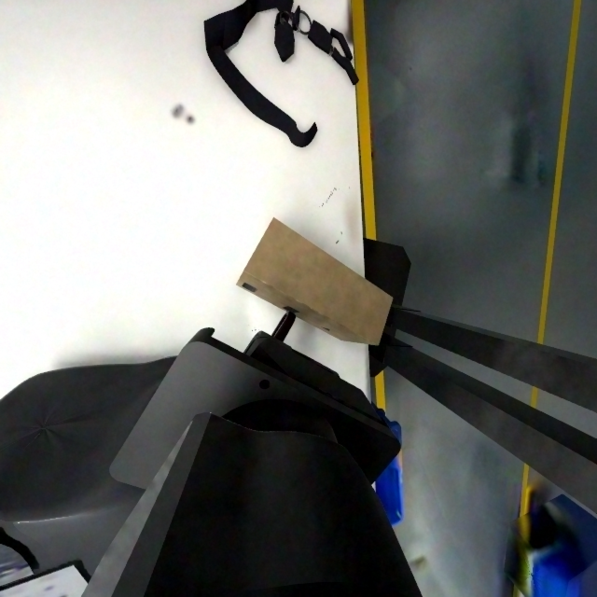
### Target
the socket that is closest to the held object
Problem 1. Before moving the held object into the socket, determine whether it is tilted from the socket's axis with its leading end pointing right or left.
Right
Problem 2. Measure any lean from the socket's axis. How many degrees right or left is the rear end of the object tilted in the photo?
6° left.
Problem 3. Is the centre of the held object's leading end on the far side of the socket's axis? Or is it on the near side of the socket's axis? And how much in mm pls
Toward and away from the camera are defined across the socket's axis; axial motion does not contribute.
Unclear from this view: probably between 7 mm to the near side and 11 mm to the far side. I'd look again from closer, or from another side.
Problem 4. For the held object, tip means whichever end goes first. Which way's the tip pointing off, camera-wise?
Toward the camera.
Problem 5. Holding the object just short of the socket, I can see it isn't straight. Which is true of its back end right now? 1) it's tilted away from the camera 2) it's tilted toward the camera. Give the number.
1
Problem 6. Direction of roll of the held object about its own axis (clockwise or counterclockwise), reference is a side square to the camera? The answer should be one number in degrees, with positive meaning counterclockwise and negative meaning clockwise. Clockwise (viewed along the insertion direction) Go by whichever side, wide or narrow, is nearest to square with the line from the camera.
-16
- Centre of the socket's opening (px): (290, 309)
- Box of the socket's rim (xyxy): [282, 306, 299, 313]
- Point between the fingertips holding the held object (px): (270, 345)
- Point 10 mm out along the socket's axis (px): (286, 319)
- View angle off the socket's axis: 78 degrees
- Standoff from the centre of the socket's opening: 2 mm
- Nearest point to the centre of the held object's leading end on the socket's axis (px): (289, 311)
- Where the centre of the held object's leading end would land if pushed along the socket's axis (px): (293, 310)
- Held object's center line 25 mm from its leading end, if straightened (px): (280, 338)
